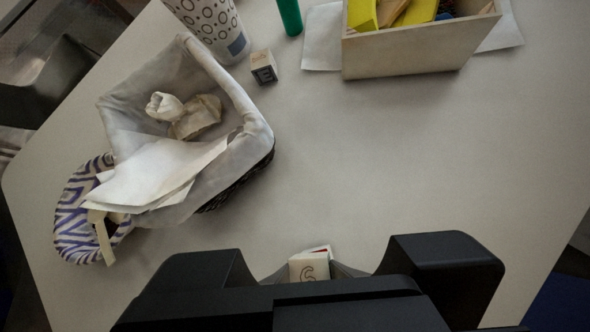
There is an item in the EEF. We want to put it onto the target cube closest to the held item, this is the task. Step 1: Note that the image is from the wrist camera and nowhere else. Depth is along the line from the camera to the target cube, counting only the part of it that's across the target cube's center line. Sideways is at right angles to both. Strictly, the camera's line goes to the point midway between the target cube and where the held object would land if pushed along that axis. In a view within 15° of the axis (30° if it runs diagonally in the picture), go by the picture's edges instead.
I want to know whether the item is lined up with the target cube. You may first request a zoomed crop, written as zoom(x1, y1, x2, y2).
zoom(270, 210, 370, 310)
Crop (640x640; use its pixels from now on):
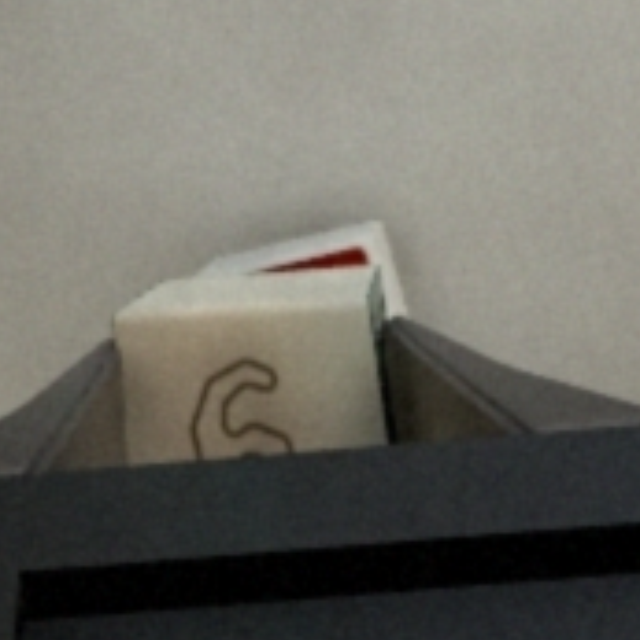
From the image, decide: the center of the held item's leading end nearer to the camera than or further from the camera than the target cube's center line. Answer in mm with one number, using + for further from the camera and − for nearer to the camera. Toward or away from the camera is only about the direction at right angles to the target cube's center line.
-0.5
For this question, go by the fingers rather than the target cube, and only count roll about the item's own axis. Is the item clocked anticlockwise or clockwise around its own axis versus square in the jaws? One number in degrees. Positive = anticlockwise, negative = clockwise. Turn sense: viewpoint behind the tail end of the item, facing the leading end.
1
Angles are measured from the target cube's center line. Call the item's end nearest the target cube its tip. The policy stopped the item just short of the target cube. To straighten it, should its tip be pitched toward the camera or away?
Its tip should be pitched toward the camera.
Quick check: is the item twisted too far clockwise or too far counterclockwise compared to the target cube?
clockwise
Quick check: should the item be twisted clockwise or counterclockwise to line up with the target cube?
counterclockwise
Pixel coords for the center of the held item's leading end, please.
(285, 390)
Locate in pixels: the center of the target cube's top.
(293, 380)
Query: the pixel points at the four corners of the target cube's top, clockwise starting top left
(167, 291), (364, 244), (429, 476), (219, 519)
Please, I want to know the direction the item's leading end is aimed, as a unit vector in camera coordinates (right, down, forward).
[0.21, 0.29, 0.93]
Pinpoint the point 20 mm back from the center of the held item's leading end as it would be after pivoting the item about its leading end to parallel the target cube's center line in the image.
(259, 432)
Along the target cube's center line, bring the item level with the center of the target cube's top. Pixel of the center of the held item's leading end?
(293, 376)
